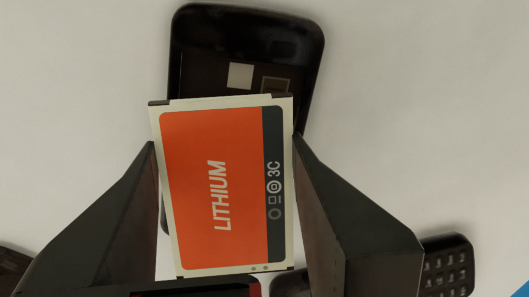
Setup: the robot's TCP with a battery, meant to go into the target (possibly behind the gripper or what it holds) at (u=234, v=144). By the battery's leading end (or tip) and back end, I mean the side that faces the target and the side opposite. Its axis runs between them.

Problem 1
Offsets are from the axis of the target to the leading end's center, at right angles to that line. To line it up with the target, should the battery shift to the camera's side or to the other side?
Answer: the camera's side
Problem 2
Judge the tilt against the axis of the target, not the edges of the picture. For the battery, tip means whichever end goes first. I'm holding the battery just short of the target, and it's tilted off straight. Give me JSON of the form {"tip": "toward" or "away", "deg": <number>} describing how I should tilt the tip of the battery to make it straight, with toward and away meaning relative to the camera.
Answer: {"tip": "toward", "deg": 5}
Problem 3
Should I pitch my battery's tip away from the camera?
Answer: No.
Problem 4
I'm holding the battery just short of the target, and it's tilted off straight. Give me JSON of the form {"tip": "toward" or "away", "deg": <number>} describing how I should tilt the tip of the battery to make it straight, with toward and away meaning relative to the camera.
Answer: {"tip": "toward", "deg": 5}
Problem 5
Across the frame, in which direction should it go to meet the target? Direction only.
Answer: right
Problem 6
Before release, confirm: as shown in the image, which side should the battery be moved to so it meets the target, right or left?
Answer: Right
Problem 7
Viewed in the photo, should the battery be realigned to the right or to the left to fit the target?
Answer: Right
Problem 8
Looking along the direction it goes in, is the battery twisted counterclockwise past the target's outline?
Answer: Yes.
